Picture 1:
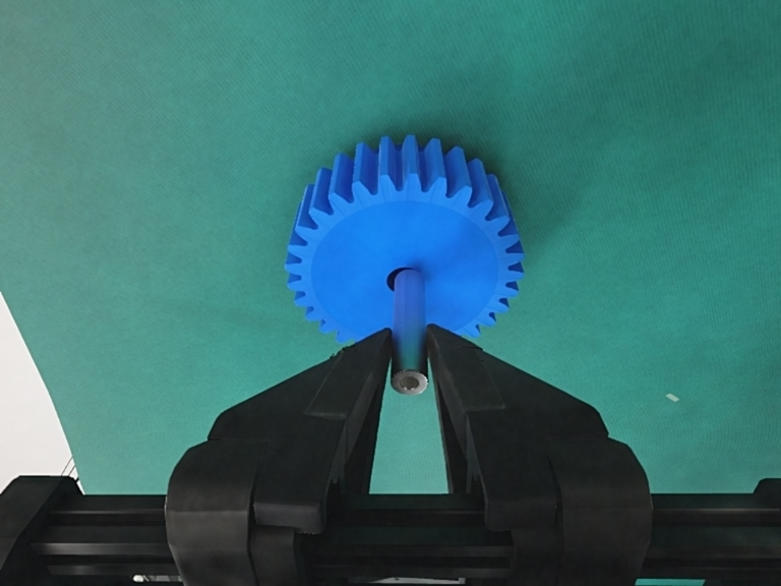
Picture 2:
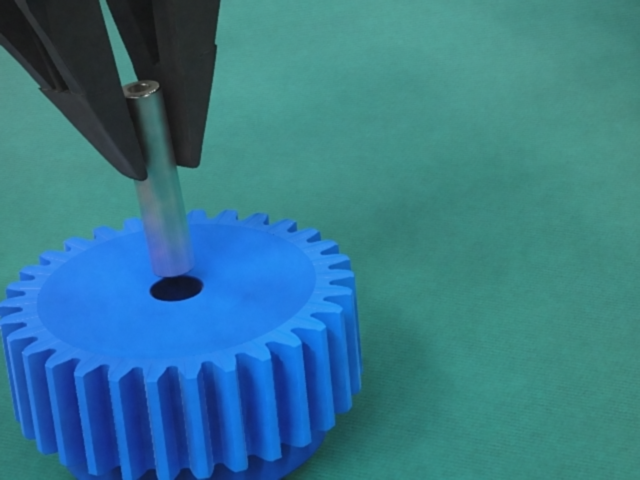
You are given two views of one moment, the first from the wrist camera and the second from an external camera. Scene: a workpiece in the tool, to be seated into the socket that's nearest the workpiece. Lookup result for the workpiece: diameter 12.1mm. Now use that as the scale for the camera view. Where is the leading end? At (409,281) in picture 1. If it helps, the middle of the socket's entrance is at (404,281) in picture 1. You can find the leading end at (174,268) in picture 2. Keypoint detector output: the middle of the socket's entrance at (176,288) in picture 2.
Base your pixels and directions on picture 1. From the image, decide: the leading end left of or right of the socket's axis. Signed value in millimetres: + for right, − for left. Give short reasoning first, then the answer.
Leading end at (409,281), socket at (404,281)
Gap along the axis ≈ 4.0 mm
Pushed straight in, it lands at (409,274)
Its miss has a component of 5.1 px right
Scale that way ≈ 2.44 px/mm
Offset = 5.1 / 2.44 = 2.1 mm
Final answer: 2.1
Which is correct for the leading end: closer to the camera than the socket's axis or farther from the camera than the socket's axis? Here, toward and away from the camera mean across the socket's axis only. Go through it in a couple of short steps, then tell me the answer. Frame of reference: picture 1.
Picture 1: leading end at (409,281), socket at (404,281)
Picture 2: leading end at (174,268), socket at (176,288)
Let g be the gap along the axis, d the offset away from picture 1's camera, and s the offset to the right in picture 1
s ≈ 2.1 mm
In picture 1 it looks 0.0 mm out along the axis: 0.66 g + 0.75 d - 0.01 s = 0.0
In picture 2 it looks 5.5 mm out along the axis: 0.88 g - 0.4 d + 0.24 s = 5.5
Solving: g = 4.1 mm, d = -3.5 mm
Final answer: Closer
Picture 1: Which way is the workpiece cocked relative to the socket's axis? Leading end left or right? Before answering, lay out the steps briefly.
Leading end at (409,281)
50 mm back along its center line: (409,375)
If it were straight, that would be at (414,383)
The difference has a component of 4.5 px left
At about 3.12 px/mm, that's 4.5 / 3.12 = 1.4 mm
Its back end leans asin(1.4 / 50) = 2° that way, so its leading end points right
Final answer: Right
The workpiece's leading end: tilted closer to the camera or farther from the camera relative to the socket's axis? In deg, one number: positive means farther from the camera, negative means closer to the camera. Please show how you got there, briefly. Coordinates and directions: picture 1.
Leading end at (409,281)
50 mm back along its center line: (409,375)
If it were straight, that would be at (414,383)
The difference has a component of 7.7 px closer to the camera
At about 1.91 px/mm, that's 7.7 / 1.91 = 4.0 mm
Its back end leans asin(4.0 / 50) = 5° that way, so its leading end points farther from the camera
Final answer: 5
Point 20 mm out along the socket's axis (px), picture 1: (405,315)
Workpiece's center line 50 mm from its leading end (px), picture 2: (140,99)
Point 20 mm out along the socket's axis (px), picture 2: (168,223)
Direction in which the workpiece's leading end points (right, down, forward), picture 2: [0.15, 0.90, 0.41]
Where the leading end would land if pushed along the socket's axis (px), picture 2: (175,281)
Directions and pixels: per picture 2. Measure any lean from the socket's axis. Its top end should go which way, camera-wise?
Toward the camera.
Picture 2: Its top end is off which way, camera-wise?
Away from the camera.
